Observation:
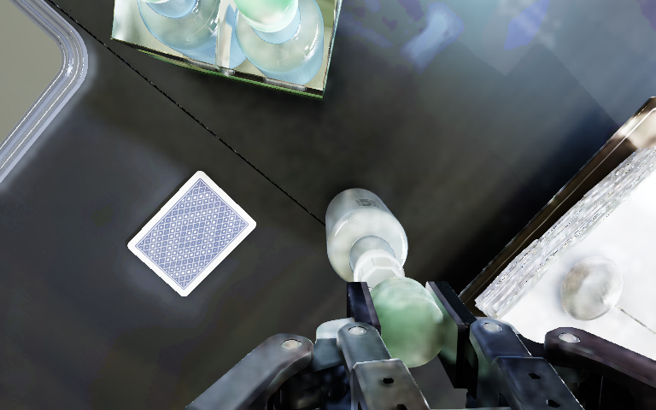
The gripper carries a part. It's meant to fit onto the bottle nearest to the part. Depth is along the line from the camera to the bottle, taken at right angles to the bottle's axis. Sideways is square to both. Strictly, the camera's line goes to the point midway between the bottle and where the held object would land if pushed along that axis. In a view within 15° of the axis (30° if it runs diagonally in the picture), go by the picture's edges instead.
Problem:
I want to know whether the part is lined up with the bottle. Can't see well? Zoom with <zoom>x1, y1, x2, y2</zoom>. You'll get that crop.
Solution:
<zoom>310, 200, 470, 360</zoom>
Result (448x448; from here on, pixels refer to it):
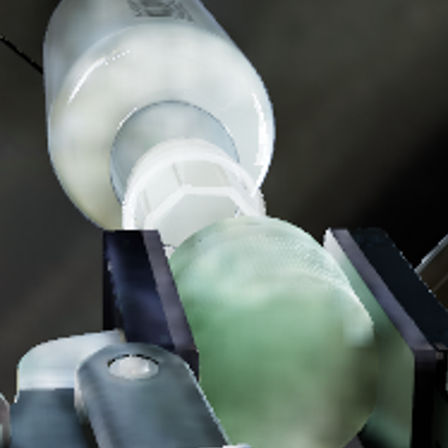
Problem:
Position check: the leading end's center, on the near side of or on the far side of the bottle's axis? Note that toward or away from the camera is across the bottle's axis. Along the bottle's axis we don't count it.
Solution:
near side
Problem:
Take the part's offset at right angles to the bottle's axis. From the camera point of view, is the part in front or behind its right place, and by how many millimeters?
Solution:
In front, 4.2 mm
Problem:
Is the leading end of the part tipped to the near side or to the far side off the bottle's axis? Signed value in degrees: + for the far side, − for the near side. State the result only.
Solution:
-3
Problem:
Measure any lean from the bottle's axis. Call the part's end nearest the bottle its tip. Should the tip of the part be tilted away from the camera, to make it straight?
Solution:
Yes
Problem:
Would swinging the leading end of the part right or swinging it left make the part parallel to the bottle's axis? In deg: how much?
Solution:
1° right
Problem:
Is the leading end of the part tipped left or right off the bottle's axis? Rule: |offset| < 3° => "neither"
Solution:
neither
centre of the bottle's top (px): [203, 244]
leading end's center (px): [245, 304]
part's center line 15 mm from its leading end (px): [271, 358]
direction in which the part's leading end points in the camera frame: [-0.05, -0.20, 0.98]
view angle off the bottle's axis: 22°
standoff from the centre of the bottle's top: 35.7 mm
